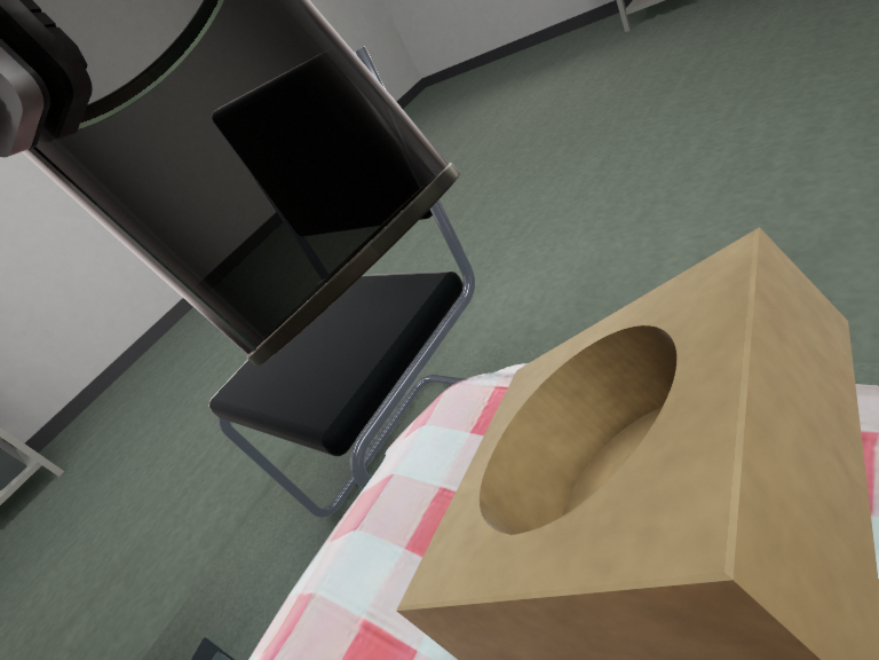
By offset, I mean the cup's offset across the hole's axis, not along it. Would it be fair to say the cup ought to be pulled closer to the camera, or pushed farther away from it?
pushed

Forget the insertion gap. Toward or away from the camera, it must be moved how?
Away from the camera

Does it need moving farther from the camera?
Yes.

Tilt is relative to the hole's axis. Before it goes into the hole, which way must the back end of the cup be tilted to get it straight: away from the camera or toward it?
The back end must be tilted 5° away from the camera.

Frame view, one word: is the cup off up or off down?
down

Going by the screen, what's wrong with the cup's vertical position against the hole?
It's low

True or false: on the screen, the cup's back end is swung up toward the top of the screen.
True
